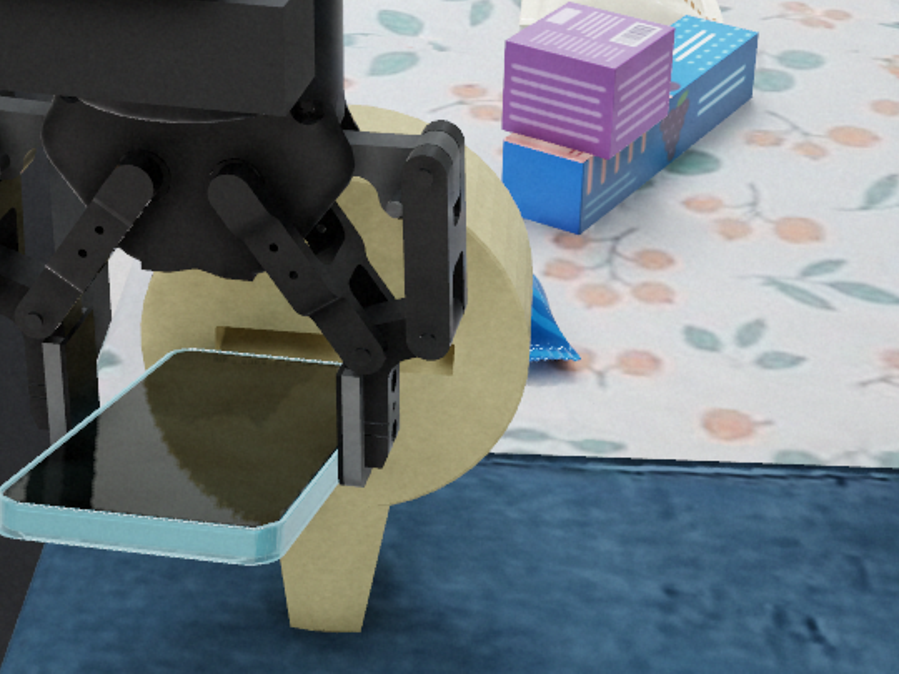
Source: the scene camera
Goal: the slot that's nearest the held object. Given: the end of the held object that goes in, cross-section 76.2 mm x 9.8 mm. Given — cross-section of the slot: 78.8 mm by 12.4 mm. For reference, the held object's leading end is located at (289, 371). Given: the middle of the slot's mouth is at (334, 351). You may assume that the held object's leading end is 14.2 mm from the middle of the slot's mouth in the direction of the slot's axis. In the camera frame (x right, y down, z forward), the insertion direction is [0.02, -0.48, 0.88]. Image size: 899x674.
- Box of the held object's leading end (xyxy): [188, 347, 391, 396]
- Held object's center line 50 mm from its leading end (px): (245, 415)
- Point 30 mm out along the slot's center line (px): (324, 399)
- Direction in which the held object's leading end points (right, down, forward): [0.15, -0.22, 0.96]
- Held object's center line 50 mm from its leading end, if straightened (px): (268, 458)
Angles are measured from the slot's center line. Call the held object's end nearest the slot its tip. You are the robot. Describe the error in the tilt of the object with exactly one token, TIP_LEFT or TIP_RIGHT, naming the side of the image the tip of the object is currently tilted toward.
TIP_RIGHT
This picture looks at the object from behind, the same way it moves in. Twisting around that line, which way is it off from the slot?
Counterclockwise.
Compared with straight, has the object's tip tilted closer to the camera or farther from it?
Farther from the camera.
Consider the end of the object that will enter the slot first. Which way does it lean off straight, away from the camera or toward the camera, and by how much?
Away from the camera, 13.8°
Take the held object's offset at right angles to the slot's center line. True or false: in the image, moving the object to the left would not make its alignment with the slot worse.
False
